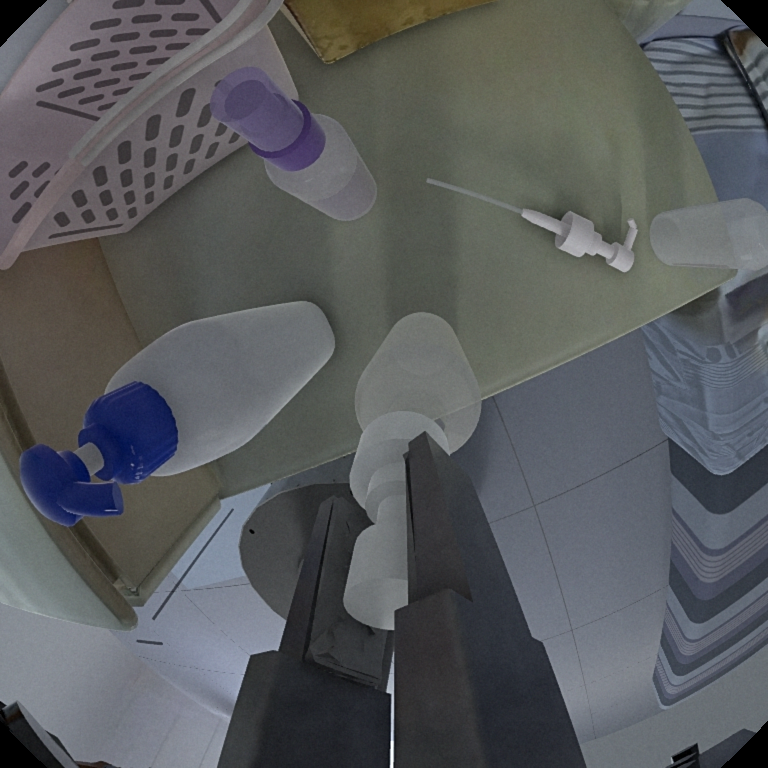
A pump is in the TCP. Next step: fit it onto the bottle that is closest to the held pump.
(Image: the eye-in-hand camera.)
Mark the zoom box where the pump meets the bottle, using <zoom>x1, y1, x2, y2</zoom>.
<zoom>190, 310, 570, 690</zoom>
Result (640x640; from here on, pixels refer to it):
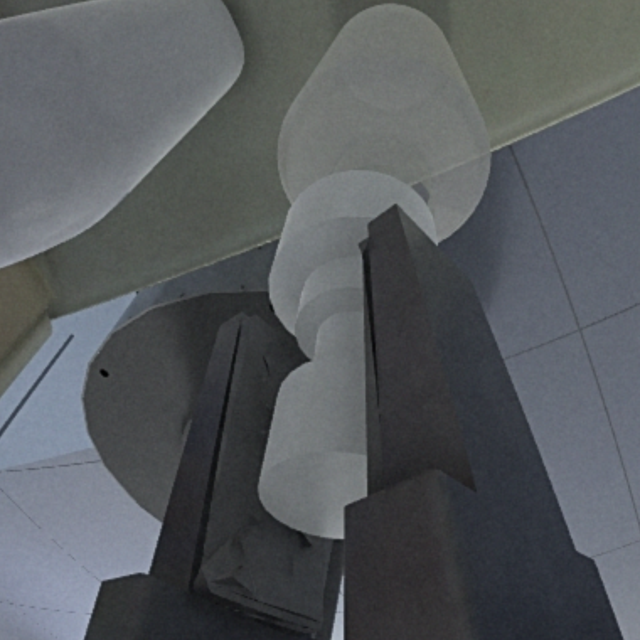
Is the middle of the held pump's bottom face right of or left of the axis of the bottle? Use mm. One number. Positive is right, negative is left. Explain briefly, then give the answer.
Leading end at (359, 237), bottle at (381, 185)
Gap along the axis ≈ 18.4 mm
Pushed straight on, it lands at (366, 192)
Its miss has a component of 14.4 px left
Scale that way ≈ 5.22 px/mm
Offset = 14.4 / 5.22 = 2.8 mm
So: -2.8
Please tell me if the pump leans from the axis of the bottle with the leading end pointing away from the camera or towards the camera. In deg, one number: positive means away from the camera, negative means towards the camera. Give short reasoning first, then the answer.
If it were straight, the pump would be seen about 29° from end-on
It's seen about 32° from end-on
Its rear end leans 32 - 29 = 3° away from the camera, so its leading end points towards the camera
So: -3
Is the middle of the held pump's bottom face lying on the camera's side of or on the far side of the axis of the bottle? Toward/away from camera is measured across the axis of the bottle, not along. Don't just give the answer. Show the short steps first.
Leading end at (359, 237), bottle at (381, 185)
Gap along the axis ≈ 18.4 mm
Pushed straight on, it lands at (366, 192)
Its miss has a component of 8.8 px away from the camera
Scale that way ≈ 4.78 px/mm
Offset = 8.8 / 4.78 = 1.8 mm
So: Far side
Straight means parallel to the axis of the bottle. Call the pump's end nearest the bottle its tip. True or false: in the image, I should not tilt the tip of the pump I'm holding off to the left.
True
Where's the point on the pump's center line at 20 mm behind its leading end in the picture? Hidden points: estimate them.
(356, 316)
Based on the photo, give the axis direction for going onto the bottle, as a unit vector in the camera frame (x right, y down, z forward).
[0.12, -0.30, 0.95]
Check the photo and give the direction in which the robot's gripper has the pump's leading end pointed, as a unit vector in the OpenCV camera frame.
[0.07, -0.37, 0.93]
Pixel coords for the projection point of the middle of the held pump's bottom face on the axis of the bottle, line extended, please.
(377, 229)
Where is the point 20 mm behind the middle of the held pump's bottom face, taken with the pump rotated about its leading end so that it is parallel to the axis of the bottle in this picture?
(349, 307)
